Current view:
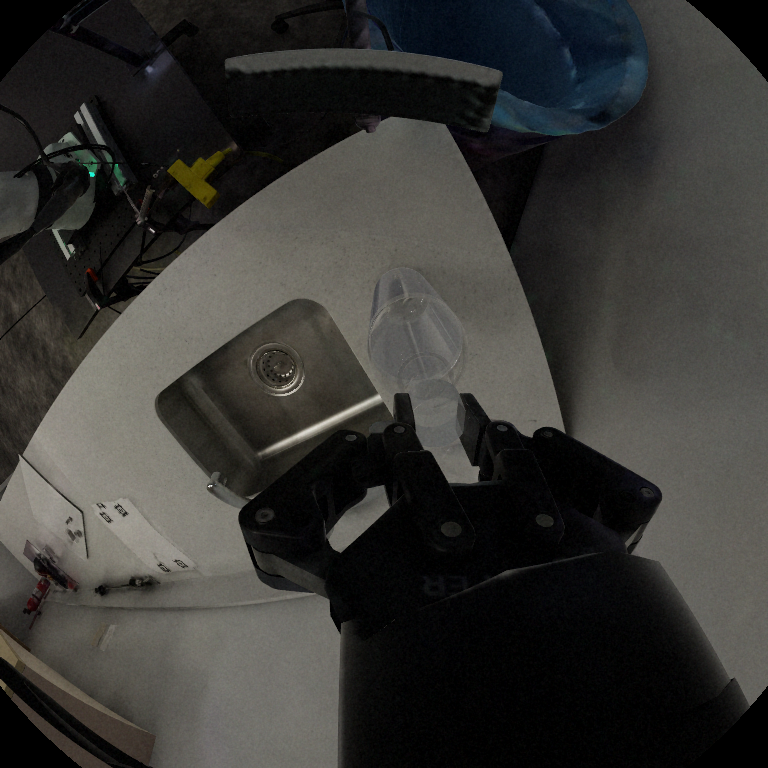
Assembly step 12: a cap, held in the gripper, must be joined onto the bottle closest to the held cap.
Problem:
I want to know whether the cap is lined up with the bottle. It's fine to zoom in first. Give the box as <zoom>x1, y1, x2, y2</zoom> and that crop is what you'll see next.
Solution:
<zoom>380, 330, 490, 440</zoom>
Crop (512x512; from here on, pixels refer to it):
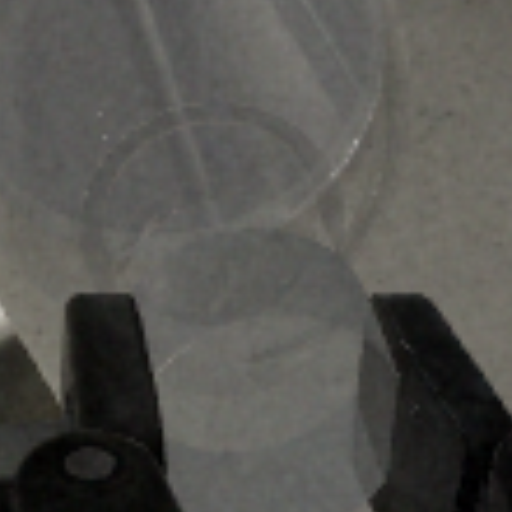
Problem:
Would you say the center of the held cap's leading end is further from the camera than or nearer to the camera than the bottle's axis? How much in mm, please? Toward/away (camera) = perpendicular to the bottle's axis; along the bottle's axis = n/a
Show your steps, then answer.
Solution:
Leading end at (244, 345), bottle at (214, 233)
Gap along the axis ≈ 21.9 mm
Pushed straight on, it lands at (221, 258)
Its miss has a component of 25.3 px further from the camera
Scale that way ≈ 7.28 px/mm
Offset = 25.3 / 7.28 = 3.5 mm
Final answer: Further, 3.5 mm
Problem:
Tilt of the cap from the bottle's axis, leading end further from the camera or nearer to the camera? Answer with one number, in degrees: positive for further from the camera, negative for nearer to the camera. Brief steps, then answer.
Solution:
If it were straight, the cap would be seen about 30° from end-on
It's seen about 34° from end-on
Its rear end leans 34 - 30 = 4° further from the camera, so its leading end points nearer to the camera
Final answer: -4
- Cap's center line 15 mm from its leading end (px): (263, 424)
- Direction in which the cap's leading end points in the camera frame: [-0.01, -0.49, 0.87]
